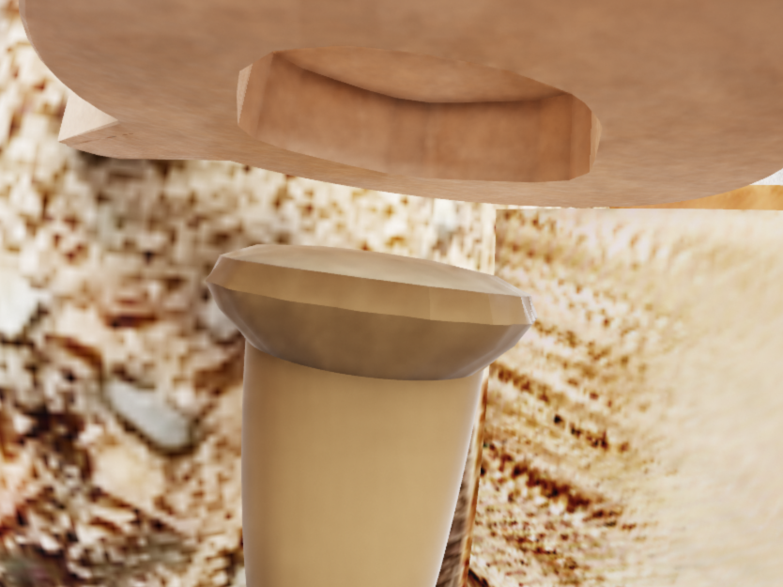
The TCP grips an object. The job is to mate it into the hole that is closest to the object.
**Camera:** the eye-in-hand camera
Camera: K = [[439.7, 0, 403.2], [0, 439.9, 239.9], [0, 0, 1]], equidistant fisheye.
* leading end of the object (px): (378, 251)
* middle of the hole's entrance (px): (415, 140)
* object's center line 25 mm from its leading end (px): (357, 411)
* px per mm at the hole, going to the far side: 1.9
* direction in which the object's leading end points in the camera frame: [0.13, -0.99, 0.08]
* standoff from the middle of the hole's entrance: 16.7 mm
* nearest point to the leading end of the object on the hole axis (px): (400, 254)
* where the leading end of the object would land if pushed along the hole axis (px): (392, 144)
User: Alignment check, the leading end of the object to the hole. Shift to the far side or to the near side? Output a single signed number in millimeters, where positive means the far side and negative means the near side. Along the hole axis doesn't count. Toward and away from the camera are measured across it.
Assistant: -4.1
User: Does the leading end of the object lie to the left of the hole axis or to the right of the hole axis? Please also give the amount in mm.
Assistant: left, 3.3 mm
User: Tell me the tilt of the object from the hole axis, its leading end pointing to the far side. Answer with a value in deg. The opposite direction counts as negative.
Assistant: +1
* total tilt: 1°
